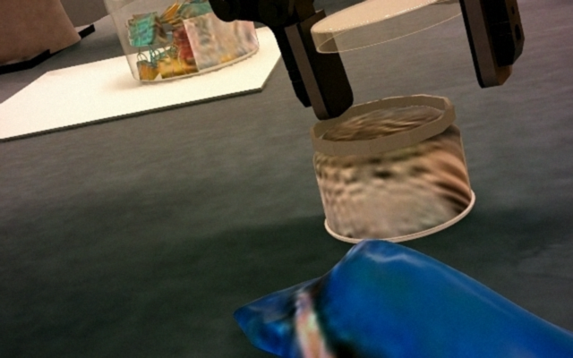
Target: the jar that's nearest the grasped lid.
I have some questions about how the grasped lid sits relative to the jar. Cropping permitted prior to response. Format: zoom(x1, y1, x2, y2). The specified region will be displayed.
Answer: zoom(240, 0, 560, 320)
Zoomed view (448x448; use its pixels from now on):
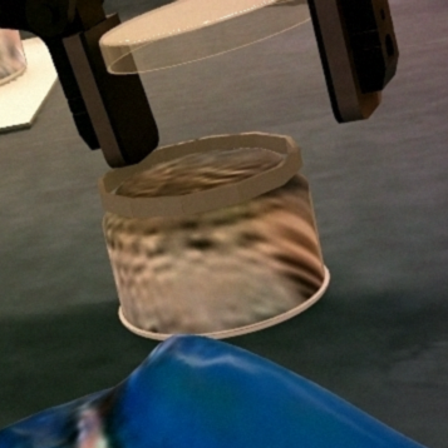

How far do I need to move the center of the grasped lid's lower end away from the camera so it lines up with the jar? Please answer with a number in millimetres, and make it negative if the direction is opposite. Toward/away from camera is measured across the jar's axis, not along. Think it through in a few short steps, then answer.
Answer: Leading end at (217, 34), jar at (196, 164)
Gap along the axis ≈ 29.4 mm
Pushed straight on, it lands at (239, 144)
Its miss has a component of 10.8 px further from the camera
Scale that way ≈ 1.02 px/mm
Offset = 10.8 / 1.02 = 10.6 mm
So: -10.6

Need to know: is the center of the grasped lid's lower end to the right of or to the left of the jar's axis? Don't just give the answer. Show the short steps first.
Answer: Leading end at (217, 34), jar at (196, 164)
Gap along the axis ≈ 29.4 mm
Pushed straight on, it lands at (239, 144)
Its miss has a component of 45.9 px to the right
Scale that way ≈ 3.94 px/mm
Offset = 45.9 / 3.94 = 11.6 mm
So: right

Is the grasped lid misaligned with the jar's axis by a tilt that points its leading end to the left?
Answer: no

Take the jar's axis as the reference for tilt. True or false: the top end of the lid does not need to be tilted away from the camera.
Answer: True

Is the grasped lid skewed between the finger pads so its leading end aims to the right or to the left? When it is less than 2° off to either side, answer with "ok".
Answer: ok
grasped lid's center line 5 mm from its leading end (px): (212, 15)
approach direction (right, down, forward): [0.22, 0.93, 0.30]
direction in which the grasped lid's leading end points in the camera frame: [0.31, 0.92, 0.26]
